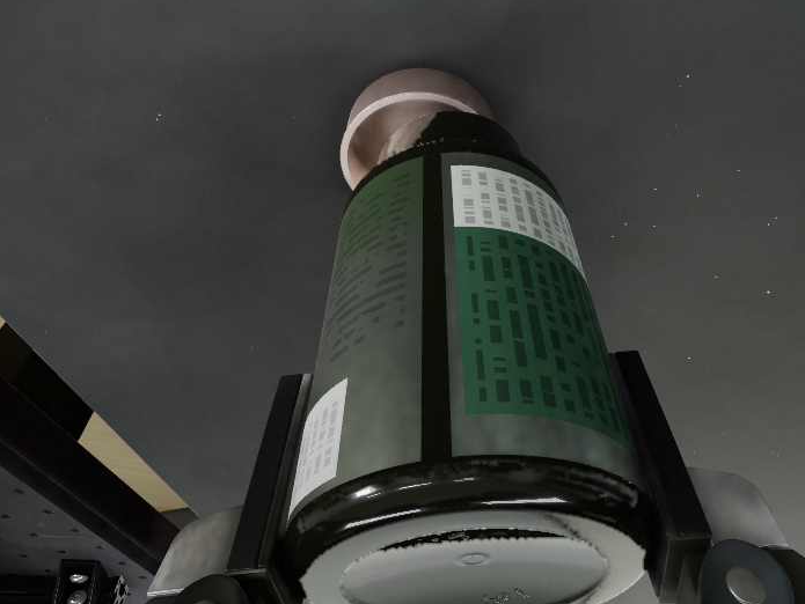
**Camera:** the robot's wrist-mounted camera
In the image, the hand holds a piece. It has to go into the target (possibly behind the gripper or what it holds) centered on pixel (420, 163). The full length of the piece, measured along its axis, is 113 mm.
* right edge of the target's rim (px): (493, 164)
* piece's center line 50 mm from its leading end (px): (457, 291)
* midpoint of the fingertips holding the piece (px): (463, 376)
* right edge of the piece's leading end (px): (523, 173)
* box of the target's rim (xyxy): [346, 99, 492, 217]
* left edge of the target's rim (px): (346, 161)
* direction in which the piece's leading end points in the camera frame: [-0.05, -0.61, 0.79]
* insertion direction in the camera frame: [-0.03, -0.61, 0.79]
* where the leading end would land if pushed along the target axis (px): (450, 161)
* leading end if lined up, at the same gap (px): (420, 175)

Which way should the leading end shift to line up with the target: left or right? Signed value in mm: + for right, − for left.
-10

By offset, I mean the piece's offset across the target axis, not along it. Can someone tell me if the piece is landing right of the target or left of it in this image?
It's landing right of it.

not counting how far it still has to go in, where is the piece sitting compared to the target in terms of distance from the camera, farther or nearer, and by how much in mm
nearer, 1 mm

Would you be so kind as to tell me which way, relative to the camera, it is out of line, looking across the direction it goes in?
Toward the camera

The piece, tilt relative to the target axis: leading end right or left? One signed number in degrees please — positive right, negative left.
-1.3

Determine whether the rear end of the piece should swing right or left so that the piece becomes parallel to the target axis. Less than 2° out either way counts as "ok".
ok
